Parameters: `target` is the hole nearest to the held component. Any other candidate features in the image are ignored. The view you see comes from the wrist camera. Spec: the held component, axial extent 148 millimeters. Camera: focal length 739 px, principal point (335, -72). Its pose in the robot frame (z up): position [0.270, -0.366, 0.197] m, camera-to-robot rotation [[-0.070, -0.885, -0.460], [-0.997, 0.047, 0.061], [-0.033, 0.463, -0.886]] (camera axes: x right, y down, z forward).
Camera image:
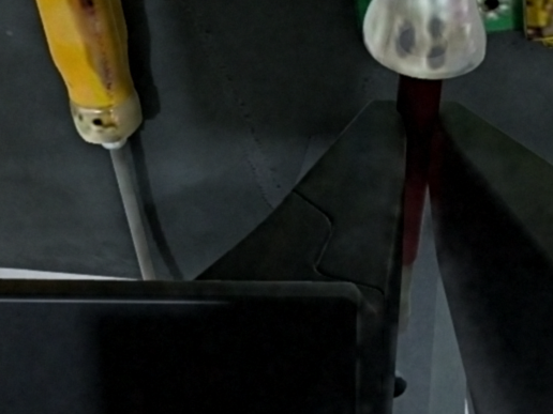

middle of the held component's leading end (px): (396, 334)
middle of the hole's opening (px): (390, 383)
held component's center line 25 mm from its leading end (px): (405, 247)
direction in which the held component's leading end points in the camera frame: [-0.01, 0.84, 0.54]
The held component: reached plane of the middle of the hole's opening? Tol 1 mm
no
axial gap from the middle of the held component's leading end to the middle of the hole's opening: 14 mm
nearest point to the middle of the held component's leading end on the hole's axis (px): (376, 337)
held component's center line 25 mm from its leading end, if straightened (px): (369, 237)
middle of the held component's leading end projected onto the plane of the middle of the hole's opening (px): (409, 381)
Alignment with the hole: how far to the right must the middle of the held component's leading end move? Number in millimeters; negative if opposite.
-3
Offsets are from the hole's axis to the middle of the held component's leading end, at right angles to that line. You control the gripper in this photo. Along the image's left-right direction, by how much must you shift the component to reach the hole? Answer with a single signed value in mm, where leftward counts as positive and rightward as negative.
+3 mm
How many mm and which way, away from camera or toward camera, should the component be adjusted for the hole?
1 mm away from the camera.
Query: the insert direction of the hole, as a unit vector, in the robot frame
[-0.99, -0.14, 0.00]
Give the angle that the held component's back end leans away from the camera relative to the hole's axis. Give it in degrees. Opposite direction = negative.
-8
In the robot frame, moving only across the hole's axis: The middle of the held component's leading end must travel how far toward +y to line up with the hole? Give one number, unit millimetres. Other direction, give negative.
3
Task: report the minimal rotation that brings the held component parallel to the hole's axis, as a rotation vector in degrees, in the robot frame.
[-1, 5, 13]
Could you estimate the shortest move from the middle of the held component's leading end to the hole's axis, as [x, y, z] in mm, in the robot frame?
[-0.5, 3.4, 0.0]
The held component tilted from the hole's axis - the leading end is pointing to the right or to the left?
left
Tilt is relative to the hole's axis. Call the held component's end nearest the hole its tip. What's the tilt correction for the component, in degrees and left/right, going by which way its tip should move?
11° right
